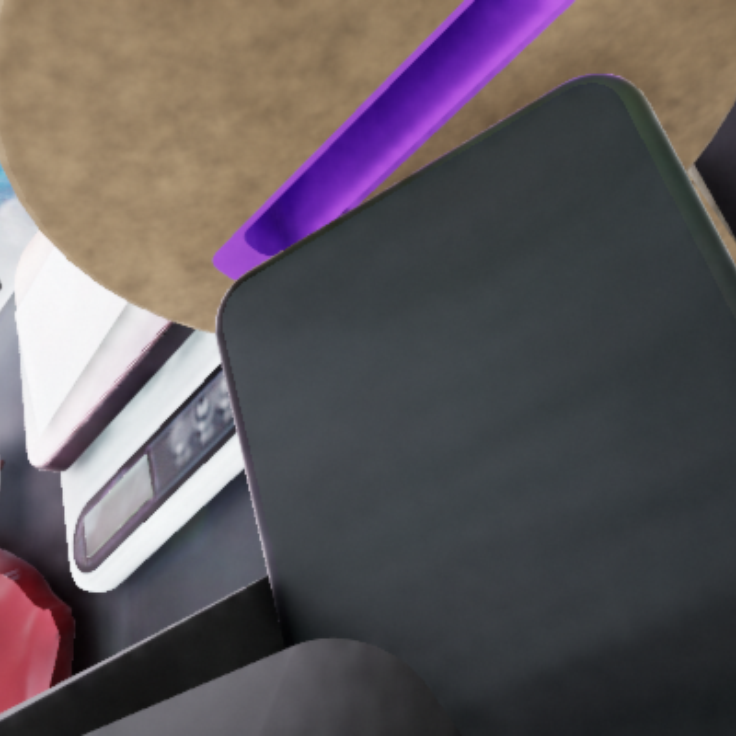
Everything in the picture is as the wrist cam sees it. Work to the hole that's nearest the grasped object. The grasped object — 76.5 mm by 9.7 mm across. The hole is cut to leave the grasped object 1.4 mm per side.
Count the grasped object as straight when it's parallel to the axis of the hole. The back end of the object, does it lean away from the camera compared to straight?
Yes
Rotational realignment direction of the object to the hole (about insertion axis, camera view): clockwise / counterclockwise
counterclockwise
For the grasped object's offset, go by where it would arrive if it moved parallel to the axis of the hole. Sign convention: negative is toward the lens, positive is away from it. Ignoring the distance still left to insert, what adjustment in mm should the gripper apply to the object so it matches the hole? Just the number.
3.1
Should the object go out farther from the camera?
Yes
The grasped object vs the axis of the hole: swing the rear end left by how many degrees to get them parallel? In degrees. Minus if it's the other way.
1
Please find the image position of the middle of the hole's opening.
(403, 114)
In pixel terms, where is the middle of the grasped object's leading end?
(405, 190)
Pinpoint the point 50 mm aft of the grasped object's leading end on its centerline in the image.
(508, 475)
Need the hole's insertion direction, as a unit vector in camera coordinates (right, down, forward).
[-0.24, -0.81, 0.53]
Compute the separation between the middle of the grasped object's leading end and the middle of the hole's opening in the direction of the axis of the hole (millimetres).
19.0 mm
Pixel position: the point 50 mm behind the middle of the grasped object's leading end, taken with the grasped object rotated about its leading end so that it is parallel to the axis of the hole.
(497, 466)
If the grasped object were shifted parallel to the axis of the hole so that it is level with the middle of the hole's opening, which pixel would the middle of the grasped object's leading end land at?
(378, 109)
